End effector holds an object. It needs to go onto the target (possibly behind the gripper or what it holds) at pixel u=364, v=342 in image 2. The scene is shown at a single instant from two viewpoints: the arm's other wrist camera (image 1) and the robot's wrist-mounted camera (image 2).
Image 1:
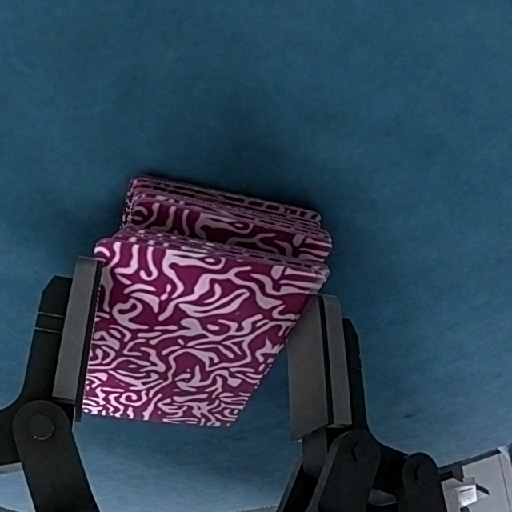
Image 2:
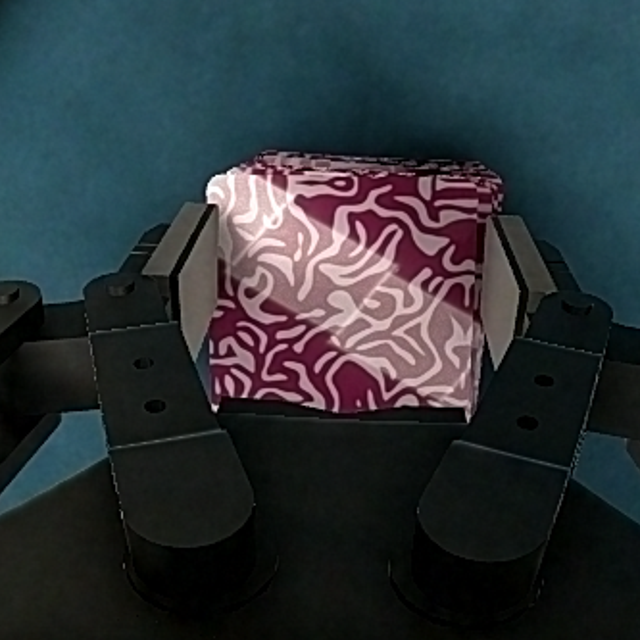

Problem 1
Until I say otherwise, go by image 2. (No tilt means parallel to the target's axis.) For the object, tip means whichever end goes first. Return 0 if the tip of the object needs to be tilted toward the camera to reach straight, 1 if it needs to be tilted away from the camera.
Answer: 0

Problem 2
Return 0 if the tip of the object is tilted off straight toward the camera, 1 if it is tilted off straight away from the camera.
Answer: 1

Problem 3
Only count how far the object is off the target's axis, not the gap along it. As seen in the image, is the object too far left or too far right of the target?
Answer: Too far left

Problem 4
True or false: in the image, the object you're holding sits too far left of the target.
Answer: True
